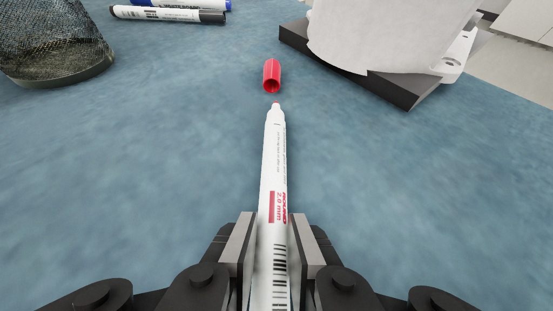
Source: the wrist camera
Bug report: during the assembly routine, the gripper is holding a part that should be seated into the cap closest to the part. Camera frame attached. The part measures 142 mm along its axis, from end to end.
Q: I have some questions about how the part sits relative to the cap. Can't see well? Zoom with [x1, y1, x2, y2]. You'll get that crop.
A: [230, 40, 330, 140]
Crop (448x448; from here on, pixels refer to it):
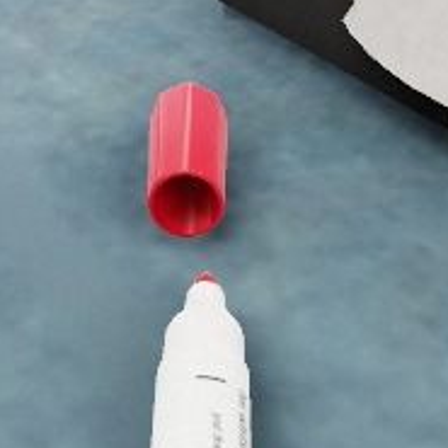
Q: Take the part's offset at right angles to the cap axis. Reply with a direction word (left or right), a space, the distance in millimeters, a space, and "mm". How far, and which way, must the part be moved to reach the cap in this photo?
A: left 4.1 mm
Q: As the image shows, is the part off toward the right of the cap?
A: Yes
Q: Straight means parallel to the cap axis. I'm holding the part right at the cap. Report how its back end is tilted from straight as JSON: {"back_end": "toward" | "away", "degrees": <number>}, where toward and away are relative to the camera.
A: {"back_end": "toward", "degrees": 2.0}
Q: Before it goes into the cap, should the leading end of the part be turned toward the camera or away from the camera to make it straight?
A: toward
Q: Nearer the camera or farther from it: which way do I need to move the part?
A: Farther from it.
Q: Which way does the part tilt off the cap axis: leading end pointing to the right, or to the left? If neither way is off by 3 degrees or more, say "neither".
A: neither
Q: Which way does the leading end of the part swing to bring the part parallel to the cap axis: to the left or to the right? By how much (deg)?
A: 0.7 degrees left
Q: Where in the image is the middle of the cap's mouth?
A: [185, 205]
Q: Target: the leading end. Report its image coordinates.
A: [206, 275]
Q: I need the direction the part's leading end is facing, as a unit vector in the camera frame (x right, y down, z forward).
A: [0.02, -0.79, 0.62]
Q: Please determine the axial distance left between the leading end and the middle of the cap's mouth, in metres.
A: 0.0262
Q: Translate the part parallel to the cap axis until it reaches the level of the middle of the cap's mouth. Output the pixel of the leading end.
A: [207, 189]
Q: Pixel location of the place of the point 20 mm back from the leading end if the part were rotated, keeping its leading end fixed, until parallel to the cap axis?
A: [205, 354]
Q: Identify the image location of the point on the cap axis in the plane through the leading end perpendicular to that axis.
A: [182, 291]
